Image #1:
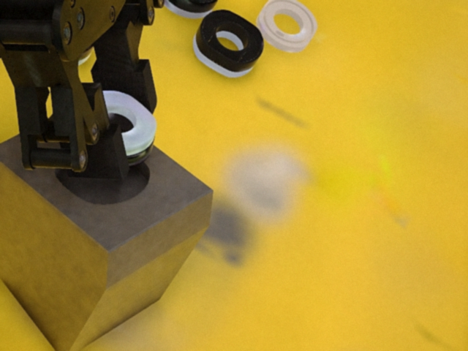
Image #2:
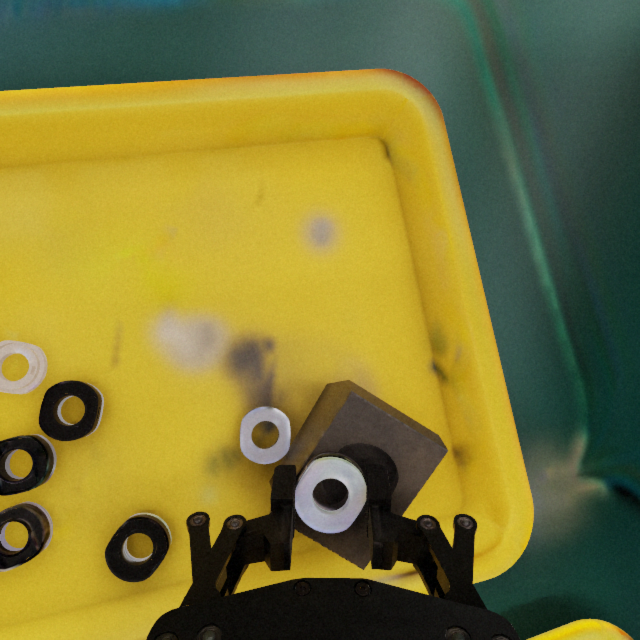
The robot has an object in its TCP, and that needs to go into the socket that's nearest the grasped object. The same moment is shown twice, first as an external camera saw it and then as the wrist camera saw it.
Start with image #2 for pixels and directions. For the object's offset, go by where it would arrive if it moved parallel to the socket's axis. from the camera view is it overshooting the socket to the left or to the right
to the left
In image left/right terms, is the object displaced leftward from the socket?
Yes
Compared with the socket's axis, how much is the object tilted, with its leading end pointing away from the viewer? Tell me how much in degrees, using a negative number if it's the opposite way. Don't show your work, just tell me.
7
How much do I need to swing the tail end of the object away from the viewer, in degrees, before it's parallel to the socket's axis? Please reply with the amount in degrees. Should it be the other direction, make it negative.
7
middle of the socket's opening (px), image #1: (102, 171)
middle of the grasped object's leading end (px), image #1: (110, 140)
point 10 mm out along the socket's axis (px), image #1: (103, 148)
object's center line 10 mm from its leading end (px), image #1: (115, 118)
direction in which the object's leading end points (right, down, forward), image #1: [-0.21, 0.71, 0.68]
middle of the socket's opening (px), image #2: (359, 480)
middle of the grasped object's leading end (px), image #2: (330, 486)
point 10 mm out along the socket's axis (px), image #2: (361, 493)
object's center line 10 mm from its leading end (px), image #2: (330, 497)
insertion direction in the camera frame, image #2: [0.01, -0.15, 0.99]
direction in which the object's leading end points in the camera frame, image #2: [0.00, -0.03, 1.00]
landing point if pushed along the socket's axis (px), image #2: (330, 482)
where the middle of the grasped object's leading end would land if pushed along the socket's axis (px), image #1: (110, 148)
